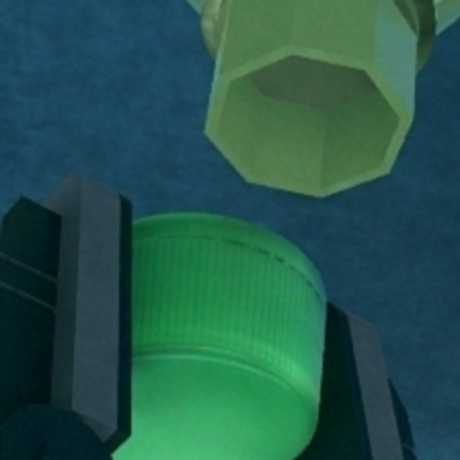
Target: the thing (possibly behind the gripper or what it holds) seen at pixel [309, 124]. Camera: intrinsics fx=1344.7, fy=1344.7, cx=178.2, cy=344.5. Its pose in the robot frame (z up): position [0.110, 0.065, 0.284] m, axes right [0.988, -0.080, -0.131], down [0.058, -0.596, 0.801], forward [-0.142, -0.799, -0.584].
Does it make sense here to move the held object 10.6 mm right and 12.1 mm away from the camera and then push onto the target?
No. That move goes the wrong way. Swing the held object's rear end 4° left, pivoting on its leading end. Shift the held object 10.6 mm right and 12.1 mm towards the camera. Then slide it straight on.
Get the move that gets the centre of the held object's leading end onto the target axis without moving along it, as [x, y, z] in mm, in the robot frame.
[12.1, 10.7, 0.0]
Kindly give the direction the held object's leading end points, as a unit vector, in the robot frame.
[-0.06, 0.01, -1.00]
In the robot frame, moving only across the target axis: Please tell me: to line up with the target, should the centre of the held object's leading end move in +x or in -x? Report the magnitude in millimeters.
12.1 mm +x
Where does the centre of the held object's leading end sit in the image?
(196, 296)
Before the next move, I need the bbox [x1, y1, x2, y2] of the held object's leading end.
[70, 210, 325, 369]
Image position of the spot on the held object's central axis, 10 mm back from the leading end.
(191, 364)
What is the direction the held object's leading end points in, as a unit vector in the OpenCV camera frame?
[0.07, -0.81, 0.58]
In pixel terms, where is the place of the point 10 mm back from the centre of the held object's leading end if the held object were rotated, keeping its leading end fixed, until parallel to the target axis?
(186, 363)
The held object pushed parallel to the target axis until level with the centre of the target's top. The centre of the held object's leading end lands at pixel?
(214, 182)
